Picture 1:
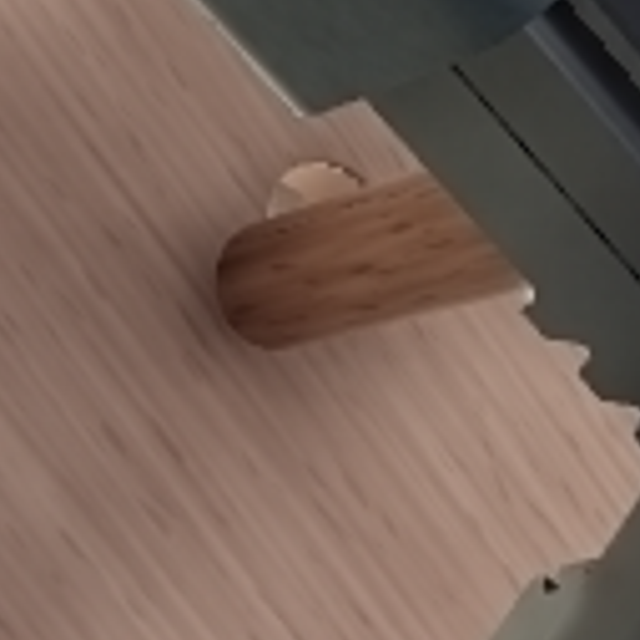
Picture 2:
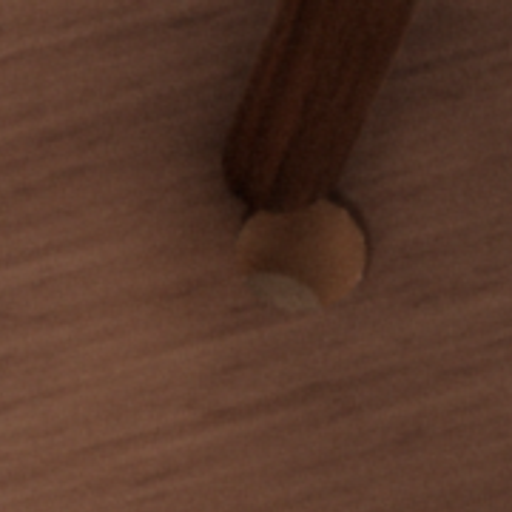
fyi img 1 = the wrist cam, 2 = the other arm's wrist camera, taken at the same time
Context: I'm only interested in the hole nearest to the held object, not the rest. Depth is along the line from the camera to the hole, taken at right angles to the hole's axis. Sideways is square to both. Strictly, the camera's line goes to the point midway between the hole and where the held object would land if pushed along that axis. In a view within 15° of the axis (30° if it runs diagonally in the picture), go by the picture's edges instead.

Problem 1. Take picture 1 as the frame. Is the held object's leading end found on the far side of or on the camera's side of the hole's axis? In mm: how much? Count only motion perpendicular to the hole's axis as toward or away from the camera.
camera's side, 8.2 mm
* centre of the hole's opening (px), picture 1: [328, 228]
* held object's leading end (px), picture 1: [269, 286]
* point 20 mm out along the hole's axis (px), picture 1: [450, 190]
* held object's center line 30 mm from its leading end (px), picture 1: [450, 235]
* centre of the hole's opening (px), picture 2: [303, 246]
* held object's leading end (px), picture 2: [280, 163]
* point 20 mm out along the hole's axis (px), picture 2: [399, 41]
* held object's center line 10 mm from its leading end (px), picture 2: [323, 60]
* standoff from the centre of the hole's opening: 0.3 mm
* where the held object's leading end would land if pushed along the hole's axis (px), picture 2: [279, 166]
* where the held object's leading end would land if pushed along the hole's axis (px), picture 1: [267, 286]
